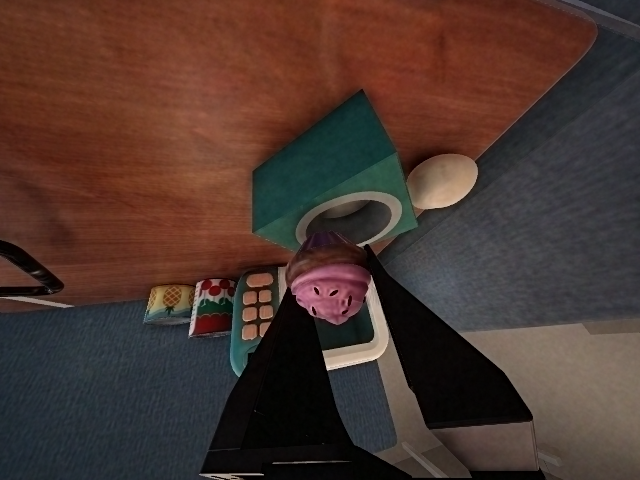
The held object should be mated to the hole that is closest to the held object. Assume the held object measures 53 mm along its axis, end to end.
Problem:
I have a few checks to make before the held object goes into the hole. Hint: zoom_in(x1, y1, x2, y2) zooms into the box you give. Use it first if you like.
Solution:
zoom_in(230, 130, 500, 400)
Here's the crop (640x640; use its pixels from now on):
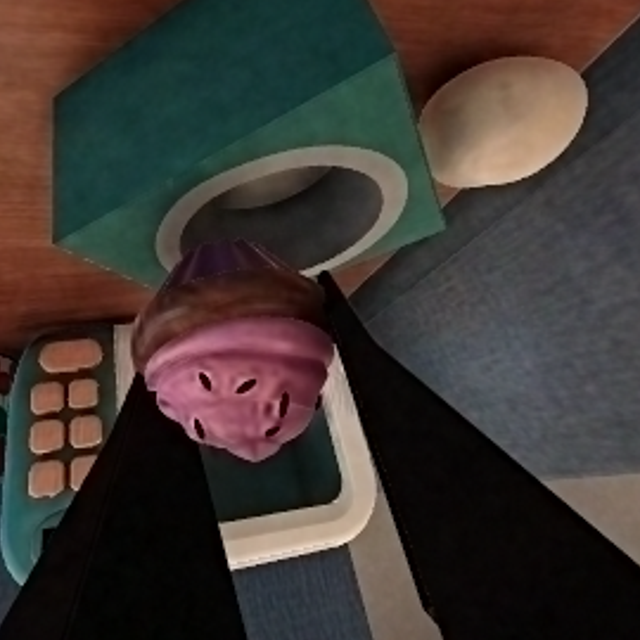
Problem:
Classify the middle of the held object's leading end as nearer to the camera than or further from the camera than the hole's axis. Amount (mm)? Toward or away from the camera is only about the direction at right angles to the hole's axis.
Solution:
3.3 mm further
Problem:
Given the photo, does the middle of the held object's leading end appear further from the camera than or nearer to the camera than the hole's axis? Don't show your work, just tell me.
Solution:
further
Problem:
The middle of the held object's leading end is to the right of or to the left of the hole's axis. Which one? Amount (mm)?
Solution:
18.4 mm left
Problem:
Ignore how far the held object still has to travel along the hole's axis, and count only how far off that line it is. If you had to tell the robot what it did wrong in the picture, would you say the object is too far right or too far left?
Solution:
I'd say it's too far left.
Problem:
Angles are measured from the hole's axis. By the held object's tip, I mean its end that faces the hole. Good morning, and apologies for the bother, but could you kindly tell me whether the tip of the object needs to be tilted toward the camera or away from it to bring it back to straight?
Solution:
Toward
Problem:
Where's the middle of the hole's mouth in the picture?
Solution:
(280, 233)
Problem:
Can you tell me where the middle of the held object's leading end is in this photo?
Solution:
(221, 267)
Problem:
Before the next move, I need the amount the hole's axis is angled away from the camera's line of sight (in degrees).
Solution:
61
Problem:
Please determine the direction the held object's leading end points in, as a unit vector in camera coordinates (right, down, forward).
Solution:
[-0.13, -0.77, 0.63]
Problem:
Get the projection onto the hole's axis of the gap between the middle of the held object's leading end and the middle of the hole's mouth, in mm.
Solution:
4.5
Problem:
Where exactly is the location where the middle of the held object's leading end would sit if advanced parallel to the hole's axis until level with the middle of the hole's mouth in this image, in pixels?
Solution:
(219, 254)
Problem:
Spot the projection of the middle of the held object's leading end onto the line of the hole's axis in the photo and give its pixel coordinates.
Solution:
(284, 247)
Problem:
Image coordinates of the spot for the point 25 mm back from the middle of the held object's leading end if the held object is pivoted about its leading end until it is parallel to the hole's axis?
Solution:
(238, 351)
